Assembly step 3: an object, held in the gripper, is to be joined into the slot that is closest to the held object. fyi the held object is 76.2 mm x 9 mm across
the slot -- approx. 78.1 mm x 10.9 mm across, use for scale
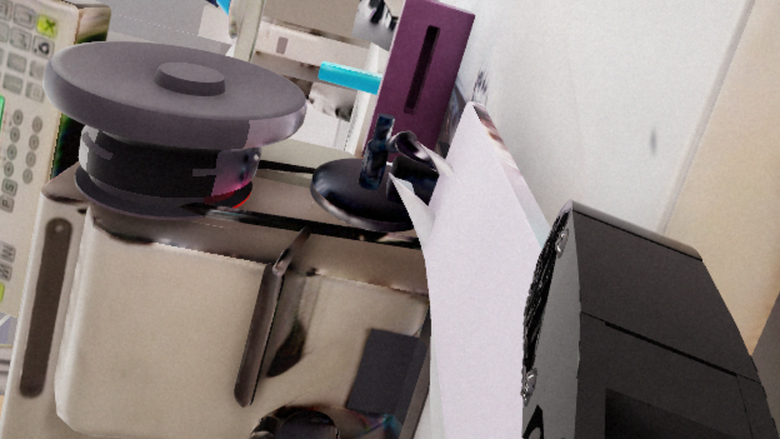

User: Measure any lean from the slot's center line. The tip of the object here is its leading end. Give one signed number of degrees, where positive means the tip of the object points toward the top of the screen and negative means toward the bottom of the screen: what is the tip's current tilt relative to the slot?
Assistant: 2

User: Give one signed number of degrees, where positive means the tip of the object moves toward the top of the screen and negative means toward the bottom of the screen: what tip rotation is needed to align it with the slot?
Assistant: -2

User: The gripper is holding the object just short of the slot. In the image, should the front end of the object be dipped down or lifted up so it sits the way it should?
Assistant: down

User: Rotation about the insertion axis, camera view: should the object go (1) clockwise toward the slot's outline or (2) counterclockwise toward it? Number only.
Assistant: 2

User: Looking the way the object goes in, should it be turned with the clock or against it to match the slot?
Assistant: Against it

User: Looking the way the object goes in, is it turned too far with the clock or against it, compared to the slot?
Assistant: With it

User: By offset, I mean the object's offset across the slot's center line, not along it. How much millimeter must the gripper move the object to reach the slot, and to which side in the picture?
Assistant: 5 mm to the left

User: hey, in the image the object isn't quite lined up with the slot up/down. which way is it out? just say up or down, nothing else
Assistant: down

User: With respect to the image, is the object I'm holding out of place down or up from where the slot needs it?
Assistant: down
